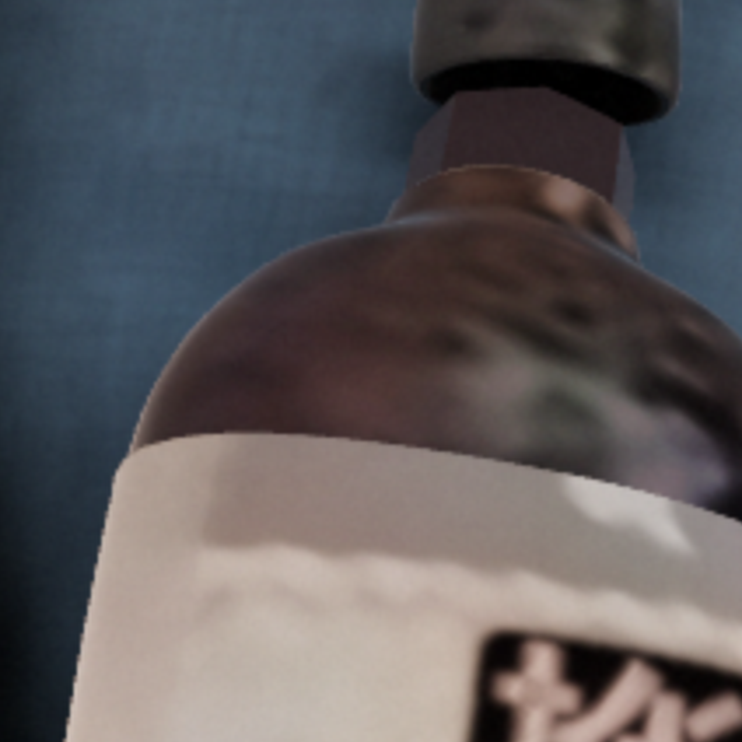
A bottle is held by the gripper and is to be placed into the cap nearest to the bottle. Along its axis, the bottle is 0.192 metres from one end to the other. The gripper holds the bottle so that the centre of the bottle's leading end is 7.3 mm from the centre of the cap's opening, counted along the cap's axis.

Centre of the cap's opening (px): [544, 95]
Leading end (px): [526, 151]
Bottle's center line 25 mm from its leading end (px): [498, 330]
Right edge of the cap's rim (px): [662, 107]
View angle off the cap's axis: 70°
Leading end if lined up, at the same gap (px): [541, 152]
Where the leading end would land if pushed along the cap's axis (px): [530, 94]
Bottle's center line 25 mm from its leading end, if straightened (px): [514, 361]

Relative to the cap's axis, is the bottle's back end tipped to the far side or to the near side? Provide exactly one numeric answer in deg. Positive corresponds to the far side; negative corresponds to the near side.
-24

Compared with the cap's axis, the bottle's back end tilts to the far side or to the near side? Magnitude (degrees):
24° to the near side

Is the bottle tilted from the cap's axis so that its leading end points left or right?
Right

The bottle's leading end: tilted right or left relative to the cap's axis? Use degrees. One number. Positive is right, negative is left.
4
